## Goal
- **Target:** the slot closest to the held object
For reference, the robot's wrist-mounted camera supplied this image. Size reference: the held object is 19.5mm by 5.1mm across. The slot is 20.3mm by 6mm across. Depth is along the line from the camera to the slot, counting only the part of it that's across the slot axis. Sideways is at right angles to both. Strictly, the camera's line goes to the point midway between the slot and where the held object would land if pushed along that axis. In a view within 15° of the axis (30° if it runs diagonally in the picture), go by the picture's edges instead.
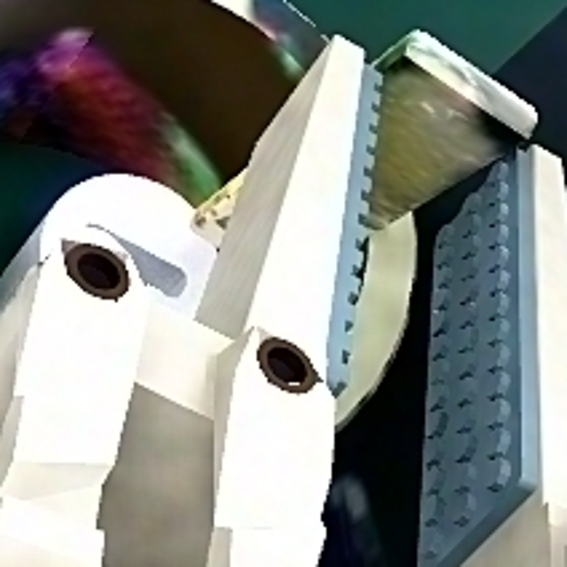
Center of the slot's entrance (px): (132, 260)
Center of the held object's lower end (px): (239, 249)
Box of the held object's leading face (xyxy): [188, 210, 290, 289]
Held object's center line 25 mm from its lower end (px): (297, 208)
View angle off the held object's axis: 25.0°
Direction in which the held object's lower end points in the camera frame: [-0.39, 0.38, 0.84]
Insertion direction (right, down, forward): [-0.44, 0.51, 0.74]
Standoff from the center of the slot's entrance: 20.0 mm
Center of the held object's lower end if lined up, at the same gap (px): (176, 212)
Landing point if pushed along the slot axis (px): (193, 295)

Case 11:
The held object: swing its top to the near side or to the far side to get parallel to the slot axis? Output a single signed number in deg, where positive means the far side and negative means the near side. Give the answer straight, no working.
9.1

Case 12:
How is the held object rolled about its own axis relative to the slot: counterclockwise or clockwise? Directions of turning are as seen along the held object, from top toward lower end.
Clockwise

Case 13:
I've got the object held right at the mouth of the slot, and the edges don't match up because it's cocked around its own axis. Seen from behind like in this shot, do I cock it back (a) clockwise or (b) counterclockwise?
b

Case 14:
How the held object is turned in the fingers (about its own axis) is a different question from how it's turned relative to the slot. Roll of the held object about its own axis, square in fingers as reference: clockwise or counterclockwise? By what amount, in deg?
Clockwise, 6.6°
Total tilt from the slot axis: 9.7°
